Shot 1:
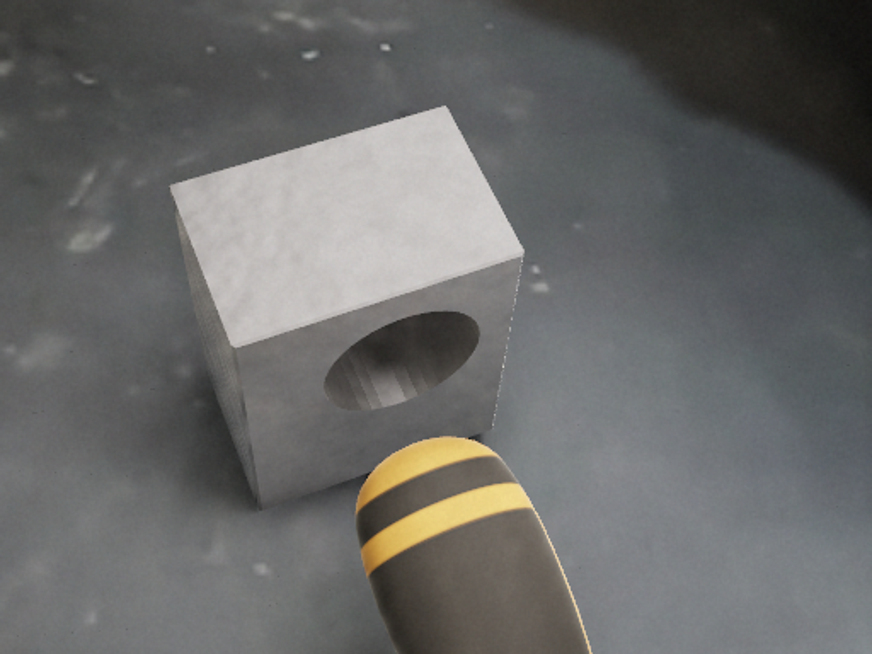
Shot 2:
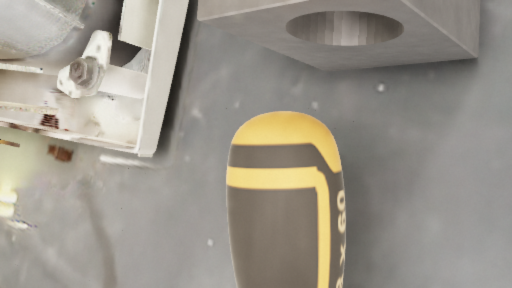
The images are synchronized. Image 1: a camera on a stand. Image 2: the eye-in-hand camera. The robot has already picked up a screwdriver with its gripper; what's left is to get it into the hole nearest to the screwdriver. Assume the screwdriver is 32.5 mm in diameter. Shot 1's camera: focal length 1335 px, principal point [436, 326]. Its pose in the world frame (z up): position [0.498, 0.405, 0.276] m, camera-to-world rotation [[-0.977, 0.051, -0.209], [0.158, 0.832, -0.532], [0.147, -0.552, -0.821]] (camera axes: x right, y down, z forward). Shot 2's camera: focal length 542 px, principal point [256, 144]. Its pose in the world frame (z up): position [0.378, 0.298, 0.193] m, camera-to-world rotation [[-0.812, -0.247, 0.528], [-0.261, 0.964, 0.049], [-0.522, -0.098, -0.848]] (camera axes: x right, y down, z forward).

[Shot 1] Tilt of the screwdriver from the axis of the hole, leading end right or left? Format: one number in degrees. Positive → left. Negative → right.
-2

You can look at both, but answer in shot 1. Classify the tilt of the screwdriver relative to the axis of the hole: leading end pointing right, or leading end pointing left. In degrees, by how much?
2 degrees right

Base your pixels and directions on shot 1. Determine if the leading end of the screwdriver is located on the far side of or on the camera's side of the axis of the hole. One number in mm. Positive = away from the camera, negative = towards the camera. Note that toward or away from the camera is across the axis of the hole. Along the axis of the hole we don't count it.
-17.6

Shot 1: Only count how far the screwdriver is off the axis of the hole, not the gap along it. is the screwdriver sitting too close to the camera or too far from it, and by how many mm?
too close to the camera, 17.6 mm

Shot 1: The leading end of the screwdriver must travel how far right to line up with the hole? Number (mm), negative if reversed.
+5.1

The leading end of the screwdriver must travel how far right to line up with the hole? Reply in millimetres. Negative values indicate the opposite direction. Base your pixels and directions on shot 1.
+5.1

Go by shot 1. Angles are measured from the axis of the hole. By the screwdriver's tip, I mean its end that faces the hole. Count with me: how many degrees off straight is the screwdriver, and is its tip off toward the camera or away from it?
9 degrees, toward the camera.

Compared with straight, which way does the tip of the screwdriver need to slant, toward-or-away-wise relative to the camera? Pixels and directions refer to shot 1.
Away from the camera

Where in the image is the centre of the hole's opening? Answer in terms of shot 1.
[402, 362]

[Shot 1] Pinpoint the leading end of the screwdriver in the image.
[412, 448]

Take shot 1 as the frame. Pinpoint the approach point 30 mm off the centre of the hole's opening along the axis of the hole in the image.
[460, 489]

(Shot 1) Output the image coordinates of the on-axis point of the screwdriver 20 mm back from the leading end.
[453, 551]

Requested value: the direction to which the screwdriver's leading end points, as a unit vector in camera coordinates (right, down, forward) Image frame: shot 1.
[-0.37, -0.87, 0.33]

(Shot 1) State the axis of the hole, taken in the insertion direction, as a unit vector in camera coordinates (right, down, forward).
[-0.38, -0.80, 0.47]

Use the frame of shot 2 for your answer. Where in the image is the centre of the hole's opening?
[343, 29]

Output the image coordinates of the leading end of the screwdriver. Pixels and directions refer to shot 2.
[281, 111]

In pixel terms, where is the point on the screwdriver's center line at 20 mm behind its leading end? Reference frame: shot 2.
[283, 184]

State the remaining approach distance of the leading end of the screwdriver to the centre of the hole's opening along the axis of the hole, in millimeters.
25.8 mm

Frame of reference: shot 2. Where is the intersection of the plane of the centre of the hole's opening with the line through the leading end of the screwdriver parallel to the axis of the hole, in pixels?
[286, 18]

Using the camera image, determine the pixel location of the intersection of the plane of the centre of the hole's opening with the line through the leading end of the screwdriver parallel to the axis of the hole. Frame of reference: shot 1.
[361, 334]
